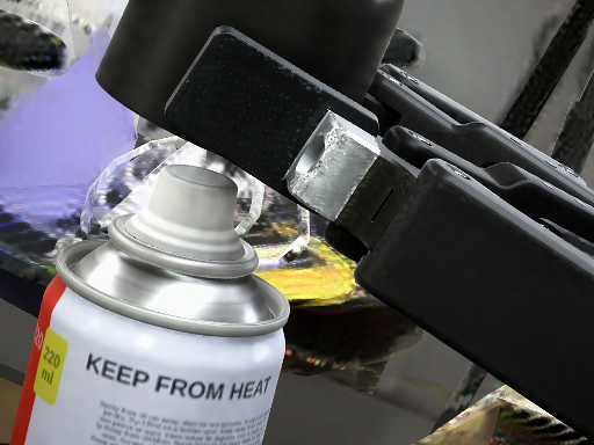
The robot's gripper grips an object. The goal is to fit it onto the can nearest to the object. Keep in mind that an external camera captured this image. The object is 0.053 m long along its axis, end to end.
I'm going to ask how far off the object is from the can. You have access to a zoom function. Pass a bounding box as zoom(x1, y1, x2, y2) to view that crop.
zoom(80, 0, 420, 340)
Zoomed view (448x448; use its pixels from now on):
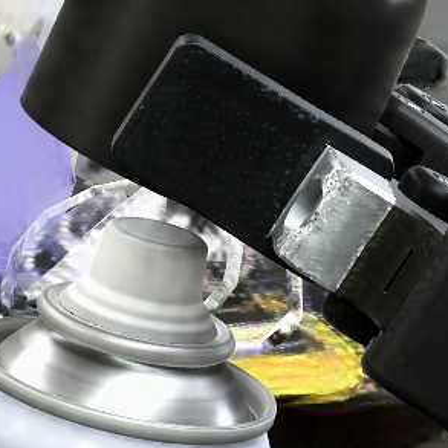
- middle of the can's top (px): (158, 232)
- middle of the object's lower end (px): (173, 167)
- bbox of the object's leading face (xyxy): [19, 94, 326, 243]
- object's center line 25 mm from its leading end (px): (239, 23)
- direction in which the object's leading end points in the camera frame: [-0.41, 0.89, 0.20]
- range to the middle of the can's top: 49.7 cm
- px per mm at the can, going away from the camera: 1.5
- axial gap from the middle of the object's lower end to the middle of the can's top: 10.7 mm
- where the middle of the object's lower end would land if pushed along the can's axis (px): (158, 231)
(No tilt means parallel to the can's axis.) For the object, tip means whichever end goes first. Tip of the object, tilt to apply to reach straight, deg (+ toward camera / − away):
-3°
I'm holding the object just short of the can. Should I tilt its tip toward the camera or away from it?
Away from the camera.
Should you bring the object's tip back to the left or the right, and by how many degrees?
The right, 11°
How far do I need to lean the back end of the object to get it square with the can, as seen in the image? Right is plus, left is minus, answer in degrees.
-11°
